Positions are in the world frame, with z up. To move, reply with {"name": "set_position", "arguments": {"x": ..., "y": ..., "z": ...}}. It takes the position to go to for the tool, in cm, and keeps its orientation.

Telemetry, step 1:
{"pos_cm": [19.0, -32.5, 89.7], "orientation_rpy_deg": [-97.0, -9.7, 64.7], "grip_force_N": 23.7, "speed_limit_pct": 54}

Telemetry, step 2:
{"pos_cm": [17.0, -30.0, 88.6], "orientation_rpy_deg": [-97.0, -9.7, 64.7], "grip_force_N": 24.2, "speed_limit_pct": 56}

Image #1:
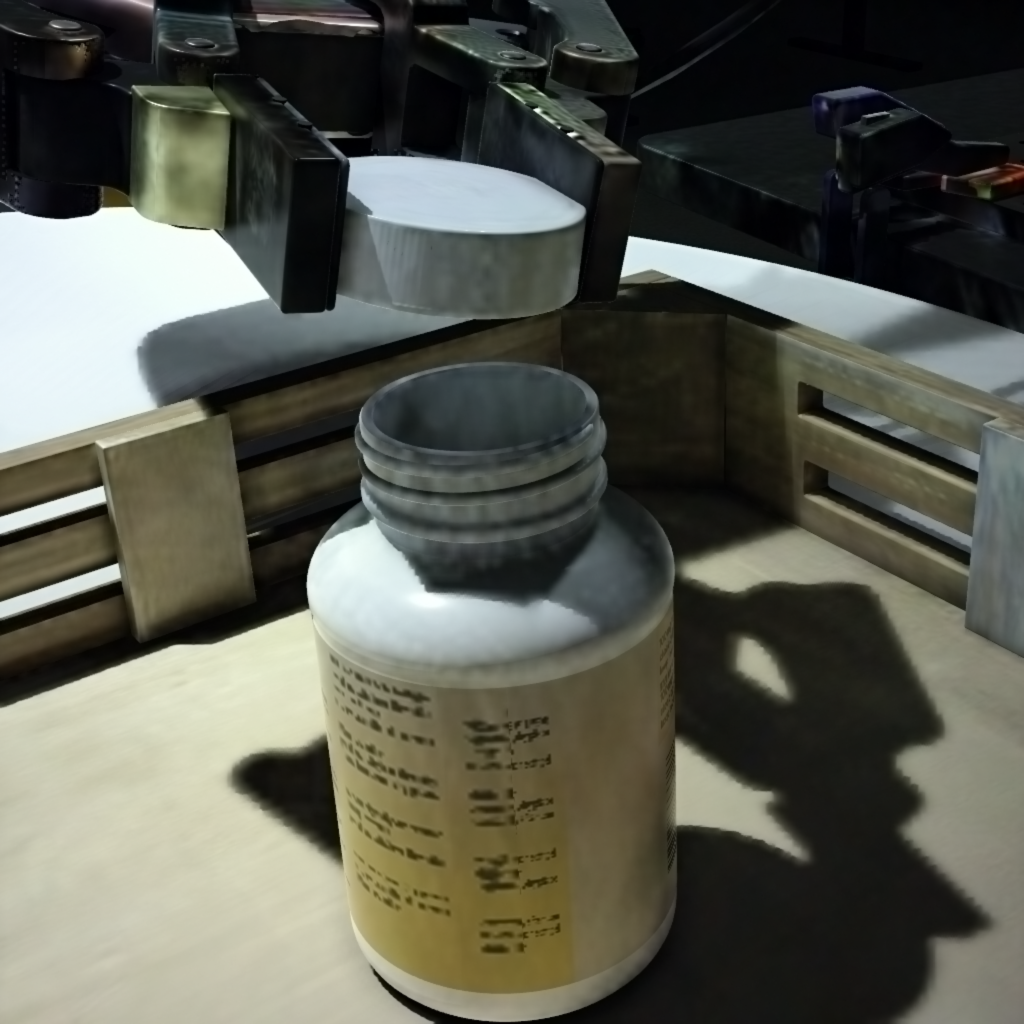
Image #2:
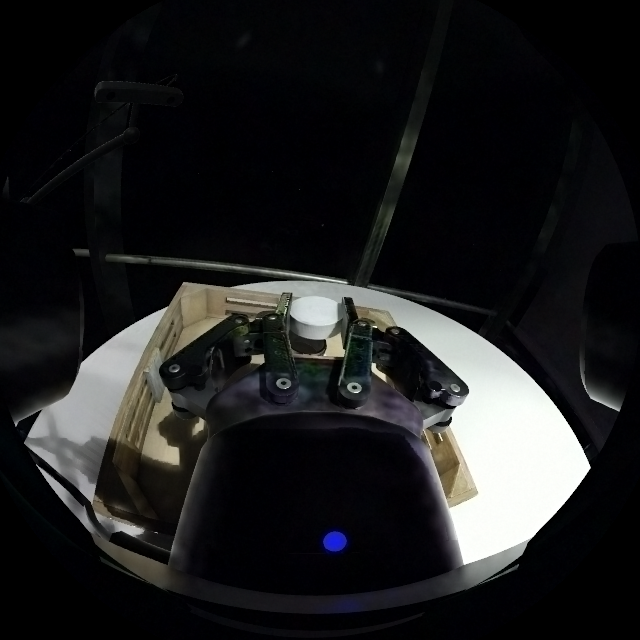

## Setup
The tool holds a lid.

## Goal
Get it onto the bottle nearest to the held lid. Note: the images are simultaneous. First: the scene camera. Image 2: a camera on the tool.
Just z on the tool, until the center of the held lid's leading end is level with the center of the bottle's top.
{"name": "set_position", "arguments": {"x": 17.0, "y": -30.0, "z": 86.6}}
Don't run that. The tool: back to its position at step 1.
{"name": "set_position", "arguments": {"x": 19.0, "y": -32.5, "z": 89.7}}
